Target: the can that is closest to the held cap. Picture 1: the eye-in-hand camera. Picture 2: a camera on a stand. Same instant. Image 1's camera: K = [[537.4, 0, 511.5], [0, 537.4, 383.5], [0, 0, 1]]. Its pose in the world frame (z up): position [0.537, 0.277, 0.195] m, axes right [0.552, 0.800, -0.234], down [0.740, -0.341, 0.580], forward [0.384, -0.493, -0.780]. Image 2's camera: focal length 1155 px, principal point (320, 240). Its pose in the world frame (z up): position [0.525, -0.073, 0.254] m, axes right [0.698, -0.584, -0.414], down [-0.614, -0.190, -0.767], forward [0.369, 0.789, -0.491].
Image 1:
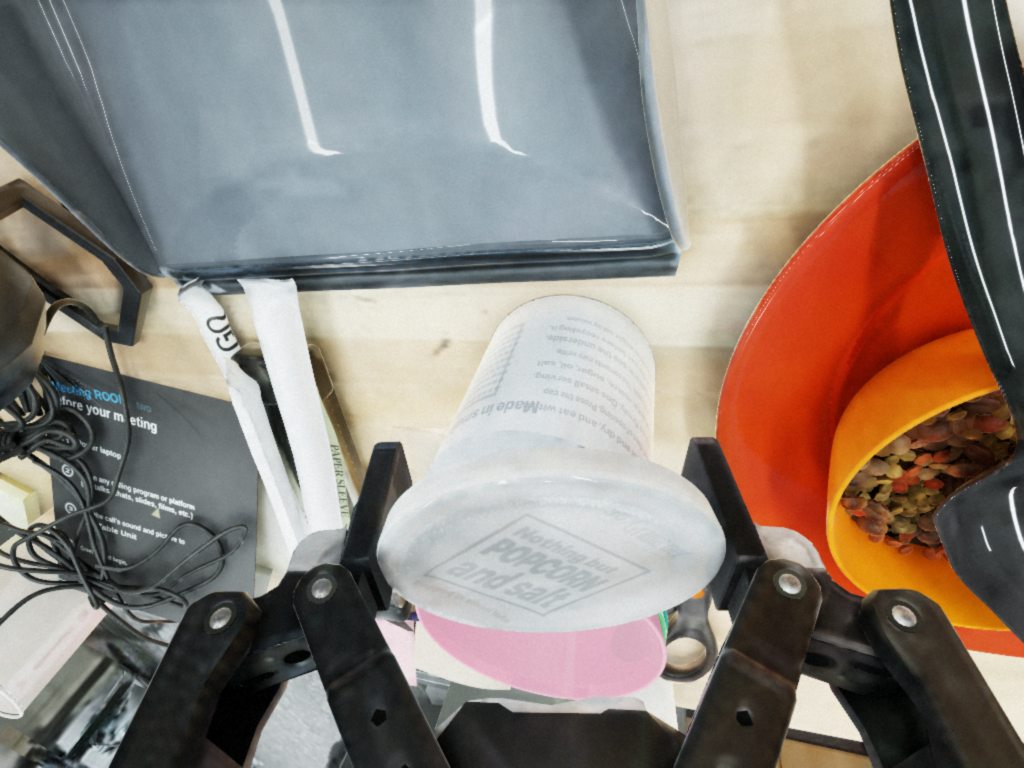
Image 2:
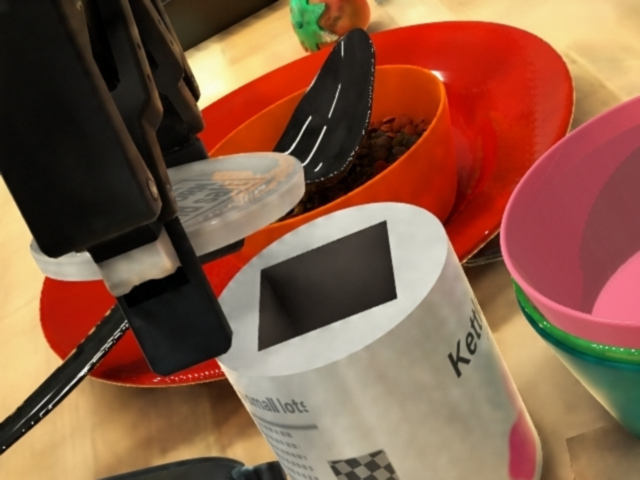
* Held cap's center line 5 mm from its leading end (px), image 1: (548, 563)
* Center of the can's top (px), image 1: (532, 518)
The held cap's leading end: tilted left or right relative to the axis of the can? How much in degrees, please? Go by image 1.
14° left
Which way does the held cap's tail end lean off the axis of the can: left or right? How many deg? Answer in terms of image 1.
14° right
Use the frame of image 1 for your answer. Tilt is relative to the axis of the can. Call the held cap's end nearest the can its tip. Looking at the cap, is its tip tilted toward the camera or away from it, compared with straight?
toward
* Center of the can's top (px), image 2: (324, 283)
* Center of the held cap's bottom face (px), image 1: (547, 543)
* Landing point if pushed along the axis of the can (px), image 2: (224, 307)
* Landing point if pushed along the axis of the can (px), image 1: (567, 452)
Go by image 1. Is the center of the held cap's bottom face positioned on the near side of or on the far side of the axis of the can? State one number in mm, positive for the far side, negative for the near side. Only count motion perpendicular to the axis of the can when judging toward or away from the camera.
-32.4
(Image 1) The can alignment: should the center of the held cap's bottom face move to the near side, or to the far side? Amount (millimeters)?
32.4 mm to the far side
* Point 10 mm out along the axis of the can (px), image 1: (526, 543)
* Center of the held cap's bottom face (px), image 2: (173, 224)
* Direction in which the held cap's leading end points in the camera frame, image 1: [0.00, -0.73, 0.69]
